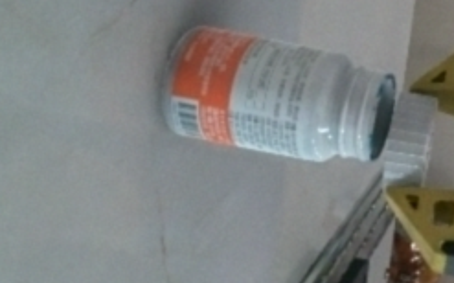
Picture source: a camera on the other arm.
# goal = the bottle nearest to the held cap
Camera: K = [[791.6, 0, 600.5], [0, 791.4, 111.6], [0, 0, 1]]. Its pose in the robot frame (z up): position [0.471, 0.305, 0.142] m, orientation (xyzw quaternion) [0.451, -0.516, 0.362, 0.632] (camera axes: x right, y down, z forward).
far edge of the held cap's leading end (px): [396, 141]

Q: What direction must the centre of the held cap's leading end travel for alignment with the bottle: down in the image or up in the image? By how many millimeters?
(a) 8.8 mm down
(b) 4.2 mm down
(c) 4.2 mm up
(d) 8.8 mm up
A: d

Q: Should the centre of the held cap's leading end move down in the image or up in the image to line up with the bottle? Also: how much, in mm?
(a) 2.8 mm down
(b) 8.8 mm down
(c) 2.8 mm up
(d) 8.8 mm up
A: d
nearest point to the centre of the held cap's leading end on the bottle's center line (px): [390, 118]

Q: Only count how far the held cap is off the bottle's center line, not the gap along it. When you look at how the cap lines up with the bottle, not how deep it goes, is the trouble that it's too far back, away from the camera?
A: Yes

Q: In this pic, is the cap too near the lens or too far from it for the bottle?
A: Too far

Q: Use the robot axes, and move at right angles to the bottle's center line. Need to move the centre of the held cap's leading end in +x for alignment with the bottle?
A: yes

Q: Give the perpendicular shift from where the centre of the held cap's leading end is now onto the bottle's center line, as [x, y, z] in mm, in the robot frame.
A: [13.7, 9.6, 0.0]

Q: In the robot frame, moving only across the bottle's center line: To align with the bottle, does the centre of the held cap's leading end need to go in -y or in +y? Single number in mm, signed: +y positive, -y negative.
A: 9.6
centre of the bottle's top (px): [384, 117]
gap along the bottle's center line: 2.5 mm

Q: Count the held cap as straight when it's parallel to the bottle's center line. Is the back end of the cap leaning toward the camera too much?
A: No
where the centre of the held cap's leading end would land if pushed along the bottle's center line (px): [386, 140]

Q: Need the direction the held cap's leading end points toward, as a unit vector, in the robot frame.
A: [0.01, 0.10, -0.99]
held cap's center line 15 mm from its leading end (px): [428, 147]

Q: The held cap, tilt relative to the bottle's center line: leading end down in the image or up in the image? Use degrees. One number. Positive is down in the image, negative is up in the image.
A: 2
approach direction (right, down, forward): [-0.98, -0.20, -0.06]
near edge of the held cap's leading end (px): [387, 140]
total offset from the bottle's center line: 16.7 mm
